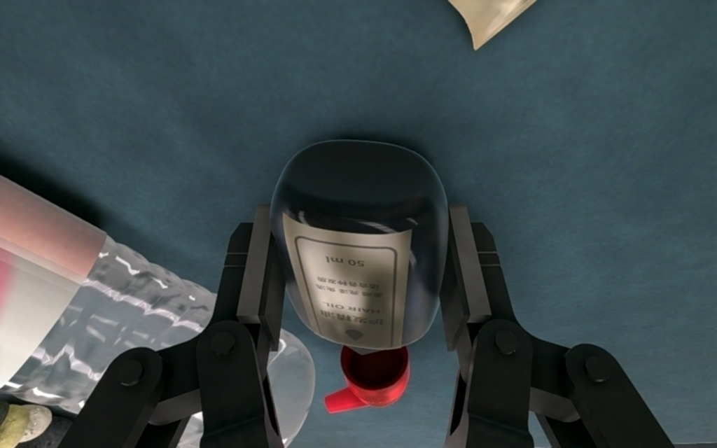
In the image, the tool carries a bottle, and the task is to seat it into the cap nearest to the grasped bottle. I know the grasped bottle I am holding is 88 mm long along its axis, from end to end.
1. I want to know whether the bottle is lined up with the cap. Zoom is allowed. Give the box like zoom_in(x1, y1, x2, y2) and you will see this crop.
zoom_in(270, 118, 600, 448)
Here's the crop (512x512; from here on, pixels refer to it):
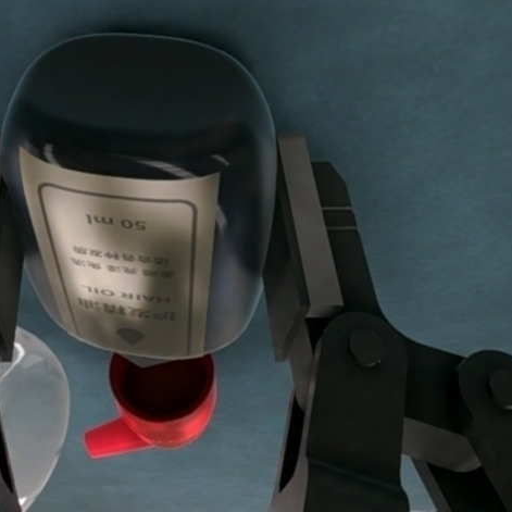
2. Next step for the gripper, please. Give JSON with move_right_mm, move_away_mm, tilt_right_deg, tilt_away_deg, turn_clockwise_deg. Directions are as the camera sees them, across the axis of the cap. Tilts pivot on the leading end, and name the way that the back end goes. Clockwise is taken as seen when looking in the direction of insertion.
{"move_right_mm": 0.0, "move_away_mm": -1.6, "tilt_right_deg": -4, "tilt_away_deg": 5, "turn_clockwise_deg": 0}
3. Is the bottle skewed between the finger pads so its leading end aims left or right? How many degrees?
3° right
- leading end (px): (149, 319)
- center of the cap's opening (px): (161, 369)
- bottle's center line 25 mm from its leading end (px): (146, 275)
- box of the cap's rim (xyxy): [115, 327, 207, 415]
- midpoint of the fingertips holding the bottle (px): (141, 179)
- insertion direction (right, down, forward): [0.12, 0.66, 0.74]
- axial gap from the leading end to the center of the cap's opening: 27.5 mm
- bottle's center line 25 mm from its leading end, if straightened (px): (138, 269)
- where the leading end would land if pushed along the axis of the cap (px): (159, 364)
